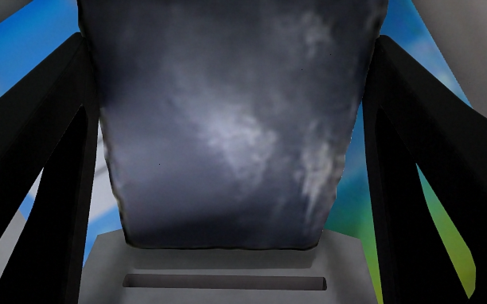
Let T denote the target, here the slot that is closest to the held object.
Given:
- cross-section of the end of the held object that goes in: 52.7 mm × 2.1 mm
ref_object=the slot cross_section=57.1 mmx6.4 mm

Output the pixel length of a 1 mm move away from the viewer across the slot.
2.2

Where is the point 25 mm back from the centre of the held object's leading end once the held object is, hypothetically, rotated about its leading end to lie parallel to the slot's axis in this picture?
(222, 166)

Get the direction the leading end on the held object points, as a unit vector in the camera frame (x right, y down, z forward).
[-0.03, 0.69, 0.72]

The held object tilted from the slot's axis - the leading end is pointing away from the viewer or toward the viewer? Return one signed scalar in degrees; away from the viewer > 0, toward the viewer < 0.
21

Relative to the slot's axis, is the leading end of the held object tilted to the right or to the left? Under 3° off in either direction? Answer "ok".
ok

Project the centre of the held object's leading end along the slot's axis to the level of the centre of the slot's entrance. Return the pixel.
(223, 283)

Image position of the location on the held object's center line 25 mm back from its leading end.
(224, 188)

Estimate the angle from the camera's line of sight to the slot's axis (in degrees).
53°

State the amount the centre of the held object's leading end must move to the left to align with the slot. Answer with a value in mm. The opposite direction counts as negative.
-0.3

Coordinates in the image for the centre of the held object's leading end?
(223, 248)

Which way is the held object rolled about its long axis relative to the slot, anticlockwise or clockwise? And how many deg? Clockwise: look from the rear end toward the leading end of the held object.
Anticlockwise, 3°

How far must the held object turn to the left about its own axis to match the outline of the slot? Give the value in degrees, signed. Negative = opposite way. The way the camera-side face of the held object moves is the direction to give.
3

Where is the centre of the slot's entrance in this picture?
(224, 282)

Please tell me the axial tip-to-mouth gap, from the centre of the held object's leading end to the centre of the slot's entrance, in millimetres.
11.4 mm
